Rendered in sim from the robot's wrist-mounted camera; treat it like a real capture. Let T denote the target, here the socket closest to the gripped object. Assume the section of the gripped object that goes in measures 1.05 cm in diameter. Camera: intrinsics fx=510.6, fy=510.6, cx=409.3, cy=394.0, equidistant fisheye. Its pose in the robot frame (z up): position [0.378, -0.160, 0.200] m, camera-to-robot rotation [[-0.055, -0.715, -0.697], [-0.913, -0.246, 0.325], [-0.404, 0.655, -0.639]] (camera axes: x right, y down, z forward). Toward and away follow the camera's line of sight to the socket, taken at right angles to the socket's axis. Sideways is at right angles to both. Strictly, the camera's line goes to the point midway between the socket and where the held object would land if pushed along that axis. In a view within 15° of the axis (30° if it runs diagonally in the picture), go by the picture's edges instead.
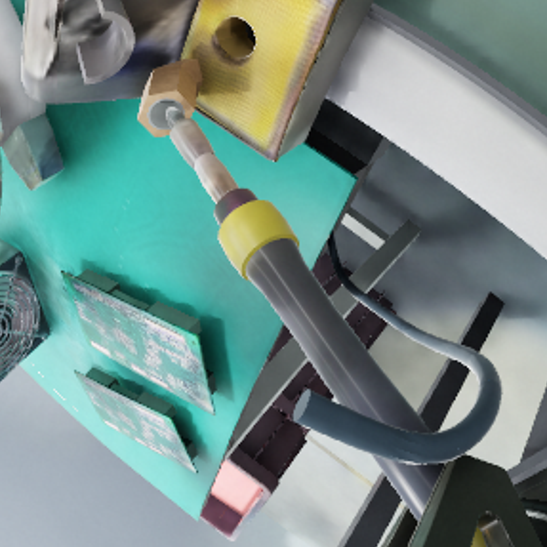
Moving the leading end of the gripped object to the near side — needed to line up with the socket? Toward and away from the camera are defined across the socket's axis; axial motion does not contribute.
No
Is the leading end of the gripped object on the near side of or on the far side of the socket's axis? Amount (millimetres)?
Near side, 3.2 mm
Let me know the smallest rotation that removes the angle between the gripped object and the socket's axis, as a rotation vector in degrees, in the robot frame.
[-19, 12, 1]
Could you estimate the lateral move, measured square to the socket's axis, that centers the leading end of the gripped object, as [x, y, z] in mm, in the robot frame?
[-2.5, 2.1, 0.7]
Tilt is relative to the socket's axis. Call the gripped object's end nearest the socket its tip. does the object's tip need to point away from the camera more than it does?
yes
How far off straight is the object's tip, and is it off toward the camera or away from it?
2°, toward the camera
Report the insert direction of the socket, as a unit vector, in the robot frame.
[0.33, 0.61, -0.72]
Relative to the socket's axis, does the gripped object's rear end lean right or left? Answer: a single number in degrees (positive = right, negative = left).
22
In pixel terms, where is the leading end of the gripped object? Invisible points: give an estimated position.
(169, 108)
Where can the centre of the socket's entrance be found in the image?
(165, 114)
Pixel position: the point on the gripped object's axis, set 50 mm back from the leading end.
(221, 186)
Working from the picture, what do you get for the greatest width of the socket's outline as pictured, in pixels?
33 px
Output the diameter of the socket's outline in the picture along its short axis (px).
28 px
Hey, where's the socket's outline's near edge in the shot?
(167, 100)
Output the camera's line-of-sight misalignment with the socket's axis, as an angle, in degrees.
29 degrees
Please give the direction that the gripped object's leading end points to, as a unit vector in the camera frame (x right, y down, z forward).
[-0.58, -0.79, 0.19]
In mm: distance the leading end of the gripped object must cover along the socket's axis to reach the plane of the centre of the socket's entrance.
1.1 mm
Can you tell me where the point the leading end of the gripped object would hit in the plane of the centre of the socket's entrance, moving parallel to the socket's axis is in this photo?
(169, 107)
